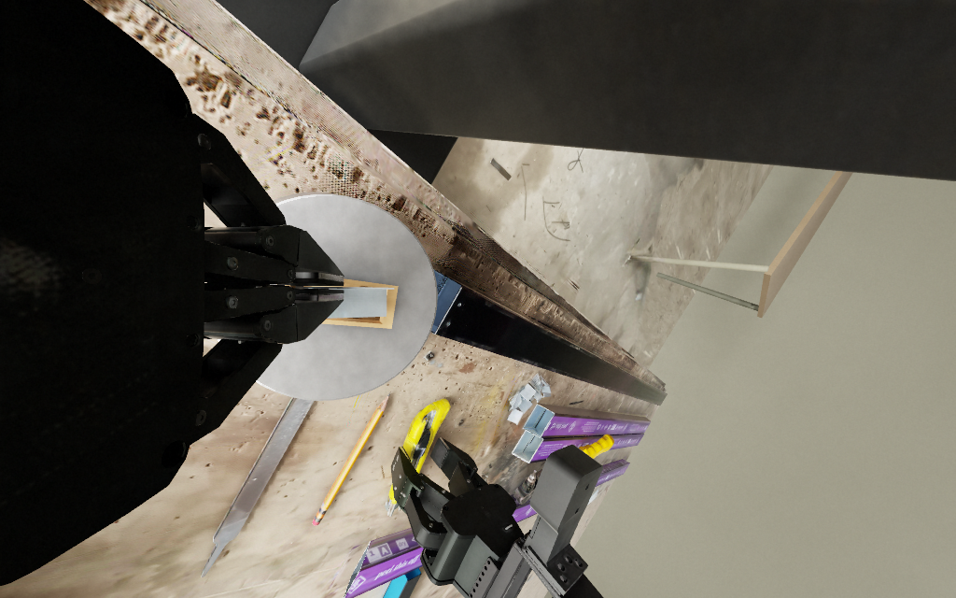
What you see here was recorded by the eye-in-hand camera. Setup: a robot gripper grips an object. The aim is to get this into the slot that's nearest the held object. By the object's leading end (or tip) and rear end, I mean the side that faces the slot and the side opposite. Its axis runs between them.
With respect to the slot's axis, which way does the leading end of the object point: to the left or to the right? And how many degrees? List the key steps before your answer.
Leading end at (343, 302)
10 mm back along its center line: (346, 303)
If it were straight, that would be at (345, 305)
The difference has a component of 1.0 px to the right
At about 2.02 px/mm, that's 1.0 / 2.02 = 0.5 mm
Its rear end leans asin(0.5 / 10) = 3° that way, so its leading end points to the left
So: Left, 3°
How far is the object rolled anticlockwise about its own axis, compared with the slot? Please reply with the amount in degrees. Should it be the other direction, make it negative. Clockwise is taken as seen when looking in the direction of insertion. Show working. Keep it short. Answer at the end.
Across its leading end, its midline runs from (343, 317) to (343, 287)
Matched to the slot, that would run from (342, 317) to (345, 287)
So it's rolled about 7° anticlockwise
So: +7
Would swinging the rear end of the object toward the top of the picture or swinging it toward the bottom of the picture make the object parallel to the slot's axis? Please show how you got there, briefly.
Leading end at (343, 302)
10 mm back along its center line: (346, 303)
If it were straight, that would be at (345, 305)
The difference has a component of 2.1 px toward the top of the picture
At about 1.85 px/mm, that's 2.1 / 1.85 = 1.1 mm
Its rear end leans asin(1.1 / 10) = 6° that way, so its leading end points toward the bottom of the picture
So: Down
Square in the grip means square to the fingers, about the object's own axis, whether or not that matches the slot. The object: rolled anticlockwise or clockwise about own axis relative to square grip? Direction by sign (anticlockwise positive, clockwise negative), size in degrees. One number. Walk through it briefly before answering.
Across its leading end, its midline runs from (343, 317) to (343, 287)
Square in the fingers, that would run from (343, 317) to (344, 287)
So it's rolled about 1° anticlockwise
So: +1
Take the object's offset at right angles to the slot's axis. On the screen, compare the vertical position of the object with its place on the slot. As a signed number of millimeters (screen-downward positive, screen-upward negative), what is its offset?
-1.2 mm
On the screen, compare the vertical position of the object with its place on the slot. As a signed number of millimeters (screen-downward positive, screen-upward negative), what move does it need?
+1.2 mm
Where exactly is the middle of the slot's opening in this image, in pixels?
(340, 301)
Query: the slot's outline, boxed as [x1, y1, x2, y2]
[286, 276, 387, 323]
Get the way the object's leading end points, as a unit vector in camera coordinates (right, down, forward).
[-0.50, -0.03, 0.86]
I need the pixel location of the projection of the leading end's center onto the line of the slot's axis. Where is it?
(341, 304)
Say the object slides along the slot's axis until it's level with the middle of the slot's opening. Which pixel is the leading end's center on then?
(342, 299)
